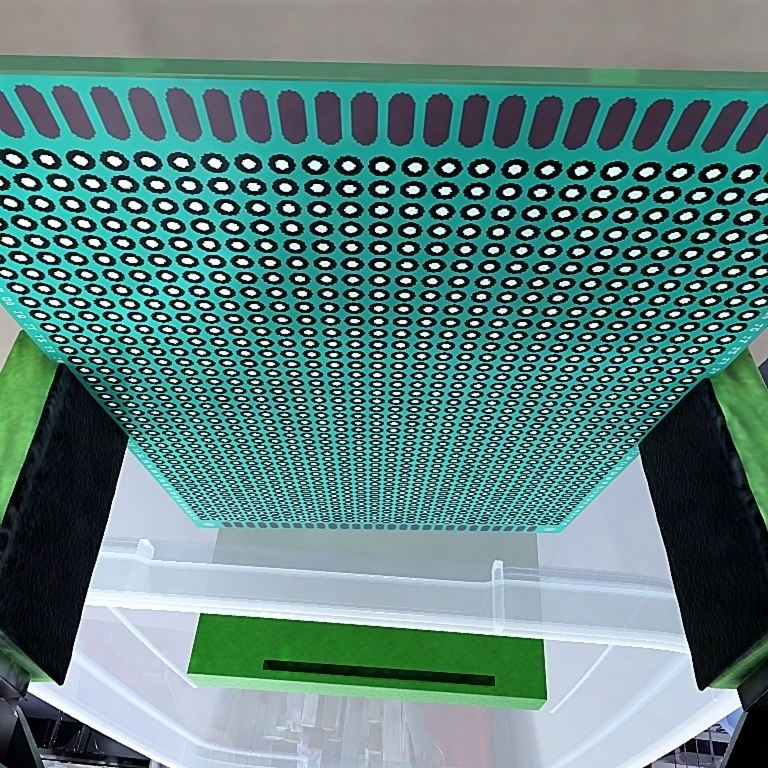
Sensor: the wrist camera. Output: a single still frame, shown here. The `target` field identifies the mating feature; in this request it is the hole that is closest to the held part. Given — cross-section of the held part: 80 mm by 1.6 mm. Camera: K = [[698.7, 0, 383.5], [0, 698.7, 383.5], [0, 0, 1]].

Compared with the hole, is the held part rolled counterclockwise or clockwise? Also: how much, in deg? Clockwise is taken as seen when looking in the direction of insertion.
3° counterclockwise
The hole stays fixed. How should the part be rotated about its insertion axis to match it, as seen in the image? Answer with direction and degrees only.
clockwise 3 degrees
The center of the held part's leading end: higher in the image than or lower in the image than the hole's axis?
higher
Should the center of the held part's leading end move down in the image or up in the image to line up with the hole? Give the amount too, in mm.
2.9 mm down
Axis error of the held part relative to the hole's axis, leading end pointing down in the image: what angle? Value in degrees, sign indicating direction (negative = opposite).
-10
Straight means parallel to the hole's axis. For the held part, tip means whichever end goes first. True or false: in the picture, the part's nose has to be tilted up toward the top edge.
False
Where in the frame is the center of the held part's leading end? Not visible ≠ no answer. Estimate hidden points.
[379, 527]
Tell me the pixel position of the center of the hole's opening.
[378, 672]
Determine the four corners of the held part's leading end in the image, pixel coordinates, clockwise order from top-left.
[199, 521], [559, 526], [559, 533], [198, 528]
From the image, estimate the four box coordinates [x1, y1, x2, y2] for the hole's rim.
[262, 659, 495, 686]
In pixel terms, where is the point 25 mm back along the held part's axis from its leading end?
[381, 493]
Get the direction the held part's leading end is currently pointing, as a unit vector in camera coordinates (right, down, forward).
[-0.02, 0.44, 0.90]
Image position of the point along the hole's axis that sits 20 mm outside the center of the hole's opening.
[378, 657]
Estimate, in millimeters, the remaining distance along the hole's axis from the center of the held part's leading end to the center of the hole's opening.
Unclear when looking along the axis: roughly 95 to 123 mm. A side view would settle it.
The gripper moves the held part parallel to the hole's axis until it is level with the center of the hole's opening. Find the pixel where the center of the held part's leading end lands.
[380, 664]
